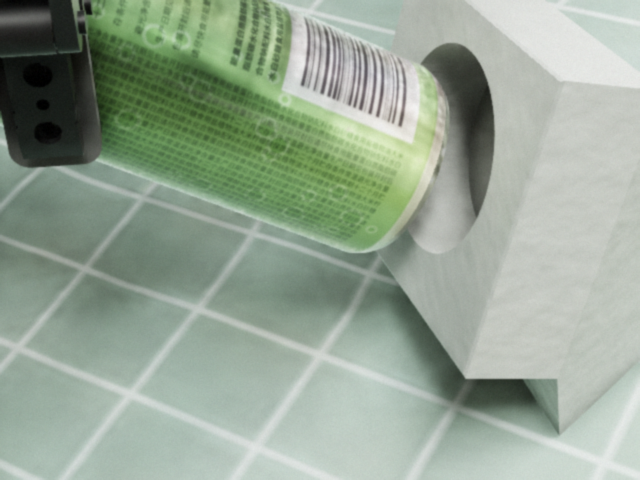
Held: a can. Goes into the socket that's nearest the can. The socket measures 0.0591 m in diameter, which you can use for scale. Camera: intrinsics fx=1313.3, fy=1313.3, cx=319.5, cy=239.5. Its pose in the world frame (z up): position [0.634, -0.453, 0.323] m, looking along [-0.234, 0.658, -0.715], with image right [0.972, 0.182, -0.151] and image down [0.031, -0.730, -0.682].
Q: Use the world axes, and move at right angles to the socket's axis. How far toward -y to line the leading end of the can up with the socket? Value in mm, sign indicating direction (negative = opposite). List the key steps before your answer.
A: Move toward the bottom of the picture ≈ -5.6 mm, along [-0.06, -0.69, -0.72]
Move further from the camera ≈ -9.0 mm, along [-0.59, 0.60, -0.54]
y: -5.6 × -0.69 + -9.0 × 0.6 = -1.5 mm
Answer: 1.5
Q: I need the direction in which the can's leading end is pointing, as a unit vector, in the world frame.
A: [0.75, 0.19, -0.63]
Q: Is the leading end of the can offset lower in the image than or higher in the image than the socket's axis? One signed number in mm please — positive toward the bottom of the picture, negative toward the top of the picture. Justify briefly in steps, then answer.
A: Leading end at (398, 165), socket at (440, 148)
Gap along the axis ≈ 8.4 mm
Pushed straight in, it lands at (424, 166)
Its miss has a component of 19.6 px toward the bottom of the picture
Scale that way ≈ 3.52 px/mm
Offset = 19.6 / 3.52 = 5.6 mm
Answer: 5.6
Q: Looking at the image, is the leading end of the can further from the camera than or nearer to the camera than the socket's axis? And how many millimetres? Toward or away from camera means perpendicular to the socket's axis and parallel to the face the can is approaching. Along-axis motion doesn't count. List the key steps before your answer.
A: Leading end at (398, 165), socket at (440, 148)
Gap along the axis ≈ 8.4 mm
Pushed straight in, it lands at (424, 166)
Its miss has a component of 14.6 px further from the camera
Scale that way ≈ 1.62 px/mm
Offset = 14.6 / 1.62 = 9.0 mm
Answer: further, 9.0 mm
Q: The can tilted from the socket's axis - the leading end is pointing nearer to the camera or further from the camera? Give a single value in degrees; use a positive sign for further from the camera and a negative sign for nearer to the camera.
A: 0
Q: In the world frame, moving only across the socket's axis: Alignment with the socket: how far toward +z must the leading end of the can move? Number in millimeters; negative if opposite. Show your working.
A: Move toward the bottom of the picture ≈ -5.6 mm, along [-0.06, -0.69, -0.72]
Move further from the camera ≈ -9.0 mm, along [-0.59, 0.60, -0.54]
z: -5.6 × -0.72 + -9.0 × -0.54 = 8.9 mm
Answer: 8.9
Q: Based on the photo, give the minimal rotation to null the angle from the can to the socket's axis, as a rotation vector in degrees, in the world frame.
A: [9, -10, 8]
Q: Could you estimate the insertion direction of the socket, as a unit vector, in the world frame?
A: [0.81, 0.39, -0.44]
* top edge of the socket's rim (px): (449, 42)
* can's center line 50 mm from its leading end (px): (243, 102)
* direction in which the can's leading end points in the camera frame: [0.86, 0.31, 0.40]
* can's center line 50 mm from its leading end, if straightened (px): (232, 153)
